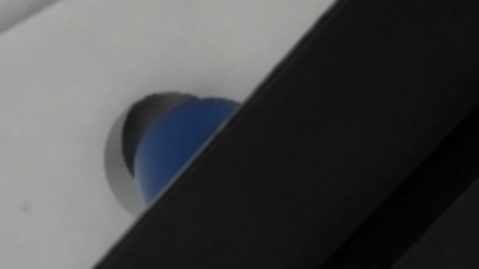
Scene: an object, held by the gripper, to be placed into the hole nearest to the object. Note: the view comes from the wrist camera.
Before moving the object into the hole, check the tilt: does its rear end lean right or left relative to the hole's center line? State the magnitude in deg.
Right, 17°
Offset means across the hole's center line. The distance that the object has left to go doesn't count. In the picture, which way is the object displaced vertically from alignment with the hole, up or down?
Up
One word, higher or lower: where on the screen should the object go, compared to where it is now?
lower
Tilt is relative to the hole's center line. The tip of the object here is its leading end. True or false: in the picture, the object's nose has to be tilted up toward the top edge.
False
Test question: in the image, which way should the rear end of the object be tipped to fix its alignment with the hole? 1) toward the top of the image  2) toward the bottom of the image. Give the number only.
1
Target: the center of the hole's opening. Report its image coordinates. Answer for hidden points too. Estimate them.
(173, 161)
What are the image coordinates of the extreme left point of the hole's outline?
(104, 160)
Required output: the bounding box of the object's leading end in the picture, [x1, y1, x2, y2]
[133, 95, 272, 219]
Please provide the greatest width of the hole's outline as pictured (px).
139 px
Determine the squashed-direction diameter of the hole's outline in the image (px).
134 px
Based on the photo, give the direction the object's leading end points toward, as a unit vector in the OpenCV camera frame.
[-0.19, -0.51, 0.84]
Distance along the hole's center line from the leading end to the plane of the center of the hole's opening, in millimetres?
Unclear when looking along the axis: probably 5 to 26 mm. A side view would help.
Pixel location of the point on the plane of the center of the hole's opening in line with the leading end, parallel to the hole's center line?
(213, 140)
